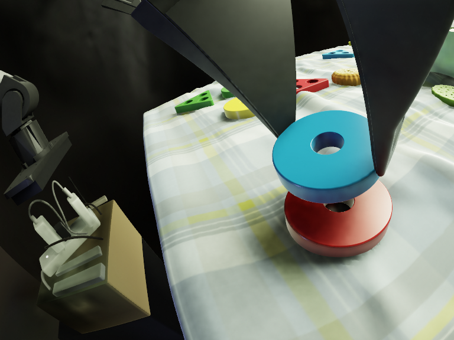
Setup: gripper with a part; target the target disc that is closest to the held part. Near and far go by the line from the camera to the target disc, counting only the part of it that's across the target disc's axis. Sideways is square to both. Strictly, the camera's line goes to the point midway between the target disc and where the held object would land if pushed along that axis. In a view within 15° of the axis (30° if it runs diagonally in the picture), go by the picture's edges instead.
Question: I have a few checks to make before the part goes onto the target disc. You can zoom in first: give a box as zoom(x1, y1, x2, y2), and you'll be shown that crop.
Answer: zoom(230, 110, 420, 300)
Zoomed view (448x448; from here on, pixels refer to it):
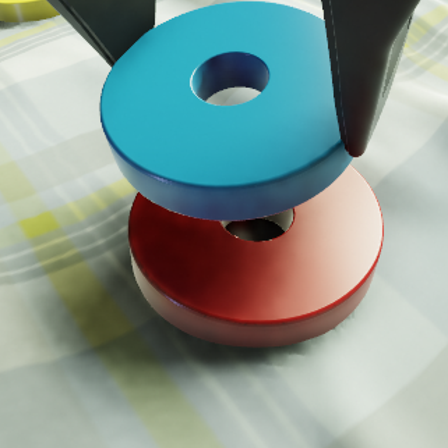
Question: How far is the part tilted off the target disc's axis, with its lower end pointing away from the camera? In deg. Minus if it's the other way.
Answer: 9.7
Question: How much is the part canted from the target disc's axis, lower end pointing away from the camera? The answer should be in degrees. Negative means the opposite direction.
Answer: 9.7
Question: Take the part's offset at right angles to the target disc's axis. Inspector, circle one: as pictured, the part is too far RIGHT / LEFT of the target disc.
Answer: Left
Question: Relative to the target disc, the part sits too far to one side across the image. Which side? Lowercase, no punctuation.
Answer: left
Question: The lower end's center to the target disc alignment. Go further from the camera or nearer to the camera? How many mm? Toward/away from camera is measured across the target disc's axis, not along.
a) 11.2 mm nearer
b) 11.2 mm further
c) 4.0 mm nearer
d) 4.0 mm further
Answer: a
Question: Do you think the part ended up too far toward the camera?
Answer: No
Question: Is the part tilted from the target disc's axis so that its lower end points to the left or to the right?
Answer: right
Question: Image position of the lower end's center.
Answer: (235, 113)
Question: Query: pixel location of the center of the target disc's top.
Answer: (256, 212)
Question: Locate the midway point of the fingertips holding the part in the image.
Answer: (236, 76)
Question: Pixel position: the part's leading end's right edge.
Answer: (363, 103)
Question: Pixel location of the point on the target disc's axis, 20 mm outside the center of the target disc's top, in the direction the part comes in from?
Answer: (259, 114)
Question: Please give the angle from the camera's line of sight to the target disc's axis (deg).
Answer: 45.1°
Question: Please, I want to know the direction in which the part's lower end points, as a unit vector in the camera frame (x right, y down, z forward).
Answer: [0.41, 0.67, 0.61]
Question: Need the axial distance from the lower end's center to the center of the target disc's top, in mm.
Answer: 12.5 mm
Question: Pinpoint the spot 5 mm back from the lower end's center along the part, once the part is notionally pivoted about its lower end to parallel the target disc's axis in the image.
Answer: (234, 88)
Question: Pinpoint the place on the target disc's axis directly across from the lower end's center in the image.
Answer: (258, 154)
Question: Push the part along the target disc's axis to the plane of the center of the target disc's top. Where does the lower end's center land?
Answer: (236, 169)
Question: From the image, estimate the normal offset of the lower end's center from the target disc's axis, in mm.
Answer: 11.8 mm
